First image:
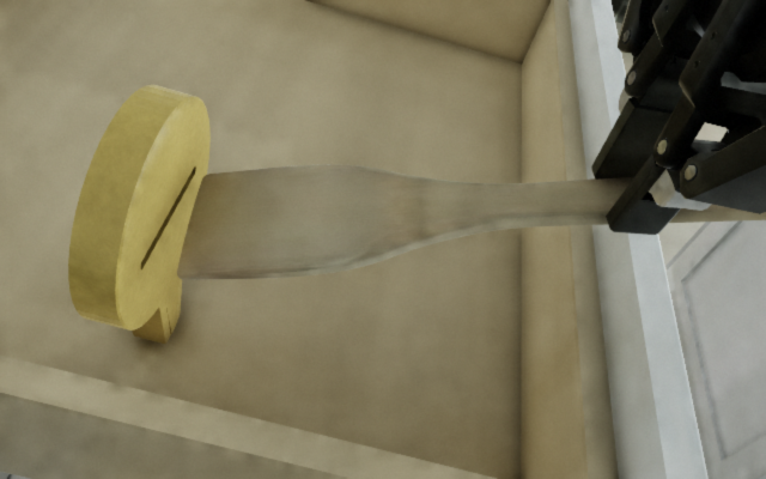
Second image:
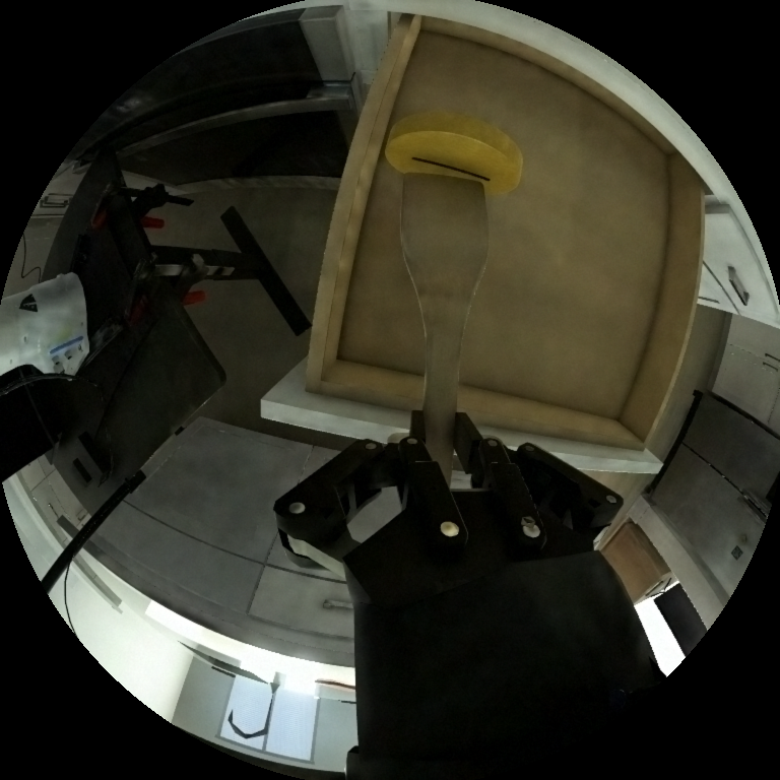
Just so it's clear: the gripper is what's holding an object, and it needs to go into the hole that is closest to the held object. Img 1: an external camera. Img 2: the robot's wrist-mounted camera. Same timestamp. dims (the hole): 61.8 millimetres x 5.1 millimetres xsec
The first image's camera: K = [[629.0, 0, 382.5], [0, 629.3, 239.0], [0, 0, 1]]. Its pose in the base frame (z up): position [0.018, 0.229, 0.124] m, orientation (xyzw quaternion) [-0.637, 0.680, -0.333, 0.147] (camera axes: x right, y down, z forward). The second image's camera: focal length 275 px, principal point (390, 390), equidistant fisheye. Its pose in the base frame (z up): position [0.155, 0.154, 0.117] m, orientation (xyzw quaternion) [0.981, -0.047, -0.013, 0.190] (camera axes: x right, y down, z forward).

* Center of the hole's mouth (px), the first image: (170, 214)
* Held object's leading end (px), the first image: (188, 223)
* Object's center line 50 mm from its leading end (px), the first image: (305, 217)
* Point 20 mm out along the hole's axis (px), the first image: (215, 226)
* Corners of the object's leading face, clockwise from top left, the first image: (200, 177), (202, 181), (176, 277), (173, 272)
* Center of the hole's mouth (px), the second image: (451, 168)
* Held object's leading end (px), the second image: (444, 175)
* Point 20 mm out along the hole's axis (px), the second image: (446, 189)
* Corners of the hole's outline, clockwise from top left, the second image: (411, 156), (491, 179), (489, 181), (411, 159)
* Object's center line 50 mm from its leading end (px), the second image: (445, 229)
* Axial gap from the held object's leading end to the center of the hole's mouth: 10 mm
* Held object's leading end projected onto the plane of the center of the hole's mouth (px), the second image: (446, 165)
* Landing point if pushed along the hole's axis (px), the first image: (166, 217)
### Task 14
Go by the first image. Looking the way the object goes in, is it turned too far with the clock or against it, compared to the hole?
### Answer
Against it
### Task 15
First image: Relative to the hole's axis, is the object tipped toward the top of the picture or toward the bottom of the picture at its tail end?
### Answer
Up
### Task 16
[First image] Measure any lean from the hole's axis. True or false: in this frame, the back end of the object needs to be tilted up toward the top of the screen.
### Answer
False
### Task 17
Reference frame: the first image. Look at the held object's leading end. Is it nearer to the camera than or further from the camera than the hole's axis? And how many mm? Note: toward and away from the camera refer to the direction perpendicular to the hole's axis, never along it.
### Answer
Nearer, 5 mm
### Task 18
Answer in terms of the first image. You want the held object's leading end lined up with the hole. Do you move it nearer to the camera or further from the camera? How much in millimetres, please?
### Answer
Further, 5 mm
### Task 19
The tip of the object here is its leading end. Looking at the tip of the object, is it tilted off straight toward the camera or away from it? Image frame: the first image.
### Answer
Away
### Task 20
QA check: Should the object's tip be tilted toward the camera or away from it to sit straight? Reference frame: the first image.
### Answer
The tip should be tilted 8° toward the camera.
